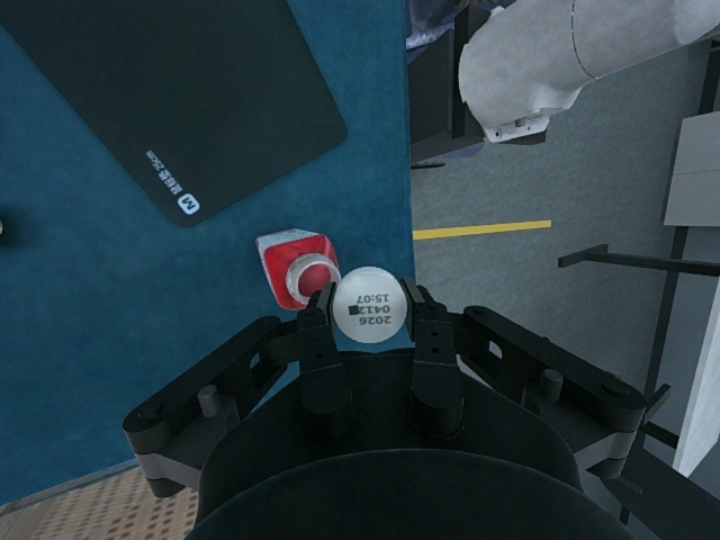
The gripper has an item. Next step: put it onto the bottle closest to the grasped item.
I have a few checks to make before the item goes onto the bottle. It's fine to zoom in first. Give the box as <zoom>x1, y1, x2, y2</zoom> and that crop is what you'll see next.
<zoom>250, 180, 450, 380</zoom>
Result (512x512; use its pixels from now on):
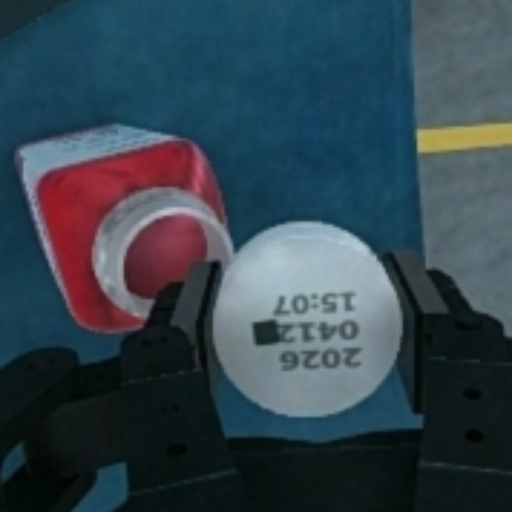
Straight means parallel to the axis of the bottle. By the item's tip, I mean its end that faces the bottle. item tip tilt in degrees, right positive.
25
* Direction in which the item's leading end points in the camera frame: [0.00, -0.17, 0.99]
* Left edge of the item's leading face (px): (217, 308)
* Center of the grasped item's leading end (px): (304, 307)
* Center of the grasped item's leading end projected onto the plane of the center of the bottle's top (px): (239, 264)
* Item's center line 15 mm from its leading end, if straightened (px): (336, 327)
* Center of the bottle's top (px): (177, 267)
